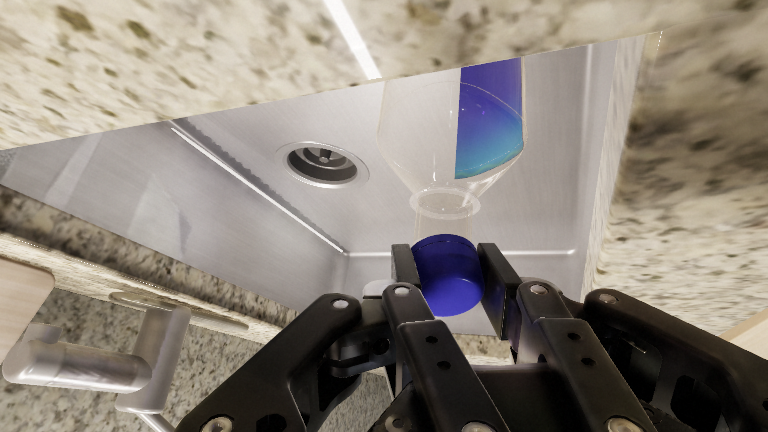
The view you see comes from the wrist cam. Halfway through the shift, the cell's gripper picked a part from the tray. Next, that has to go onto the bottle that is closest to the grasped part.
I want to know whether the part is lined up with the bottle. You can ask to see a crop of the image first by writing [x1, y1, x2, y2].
[380, 200, 530, 350]
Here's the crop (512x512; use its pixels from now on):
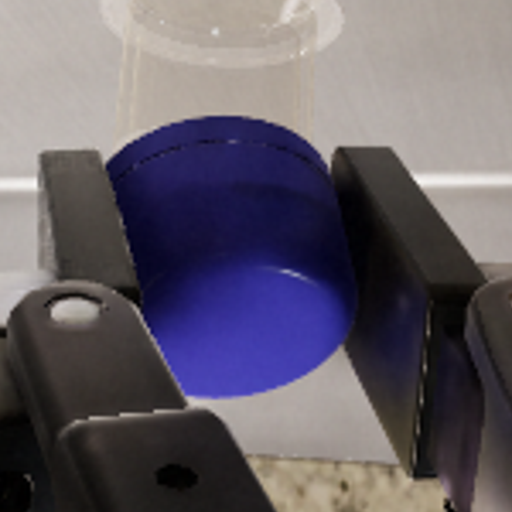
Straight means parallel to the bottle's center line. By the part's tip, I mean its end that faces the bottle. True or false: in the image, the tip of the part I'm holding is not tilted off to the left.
False
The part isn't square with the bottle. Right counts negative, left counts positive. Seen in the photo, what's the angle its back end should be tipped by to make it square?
11°
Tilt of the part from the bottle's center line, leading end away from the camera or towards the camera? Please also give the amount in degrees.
Away, 23°
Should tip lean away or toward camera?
toward
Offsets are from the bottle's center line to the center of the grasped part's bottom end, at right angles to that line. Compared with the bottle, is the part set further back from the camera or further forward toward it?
Further forward
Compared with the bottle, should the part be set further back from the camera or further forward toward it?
Further back
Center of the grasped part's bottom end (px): (207, 202)
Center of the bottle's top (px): (210, 161)
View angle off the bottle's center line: 70°
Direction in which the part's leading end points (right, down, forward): [-0.04, -0.67, 0.74]
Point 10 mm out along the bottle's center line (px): (205, 236)
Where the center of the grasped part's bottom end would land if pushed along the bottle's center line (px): (211, 141)
